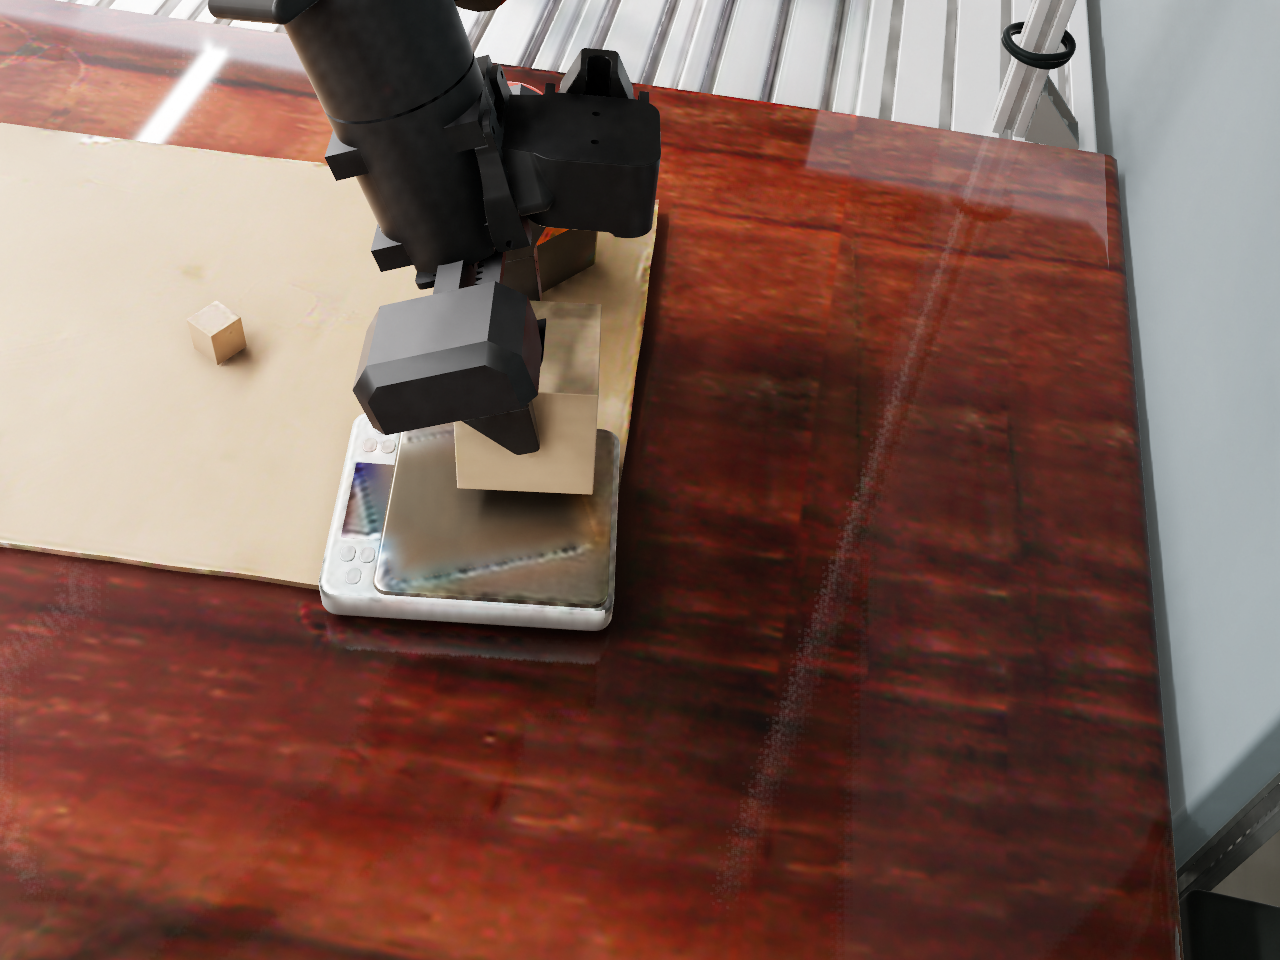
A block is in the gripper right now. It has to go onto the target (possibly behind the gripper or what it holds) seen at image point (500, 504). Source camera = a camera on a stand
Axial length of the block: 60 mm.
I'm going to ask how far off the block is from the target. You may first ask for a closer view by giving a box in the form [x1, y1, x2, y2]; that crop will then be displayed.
[230, 180, 800, 750]
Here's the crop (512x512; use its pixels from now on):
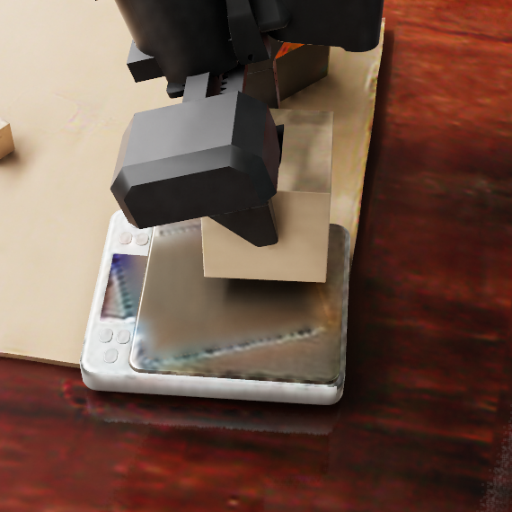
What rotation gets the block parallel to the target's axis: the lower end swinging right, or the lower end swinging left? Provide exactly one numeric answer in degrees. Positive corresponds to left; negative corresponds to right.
+1.0
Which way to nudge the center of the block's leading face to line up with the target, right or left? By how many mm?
left, 12.5 mm
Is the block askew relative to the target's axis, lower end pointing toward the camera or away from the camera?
toward
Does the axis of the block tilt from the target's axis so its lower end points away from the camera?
no
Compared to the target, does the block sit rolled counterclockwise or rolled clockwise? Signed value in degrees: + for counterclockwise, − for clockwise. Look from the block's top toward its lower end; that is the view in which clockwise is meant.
+0.6
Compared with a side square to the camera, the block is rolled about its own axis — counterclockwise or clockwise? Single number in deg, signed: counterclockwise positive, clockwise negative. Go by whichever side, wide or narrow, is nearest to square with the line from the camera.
-3.3
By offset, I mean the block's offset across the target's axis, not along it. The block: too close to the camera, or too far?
Too far
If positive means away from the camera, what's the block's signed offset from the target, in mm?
+26.6 mm
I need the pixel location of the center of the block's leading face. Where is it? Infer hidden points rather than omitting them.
(268, 237)
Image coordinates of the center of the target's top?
(242, 291)
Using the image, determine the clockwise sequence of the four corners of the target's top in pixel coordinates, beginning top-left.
(155, 209), (346, 223), (340, 382), (125, 368)
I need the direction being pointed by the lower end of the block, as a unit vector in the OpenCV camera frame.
[-0.07, 0.69, 0.72]
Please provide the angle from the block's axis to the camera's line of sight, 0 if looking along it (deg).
45.2 deg
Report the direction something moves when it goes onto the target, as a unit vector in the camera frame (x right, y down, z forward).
[-0.09, 0.63, 0.77]
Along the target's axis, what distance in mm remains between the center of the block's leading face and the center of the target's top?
10.5 mm
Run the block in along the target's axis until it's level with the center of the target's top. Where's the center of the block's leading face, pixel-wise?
(268, 250)
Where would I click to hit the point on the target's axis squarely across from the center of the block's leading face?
(242, 278)
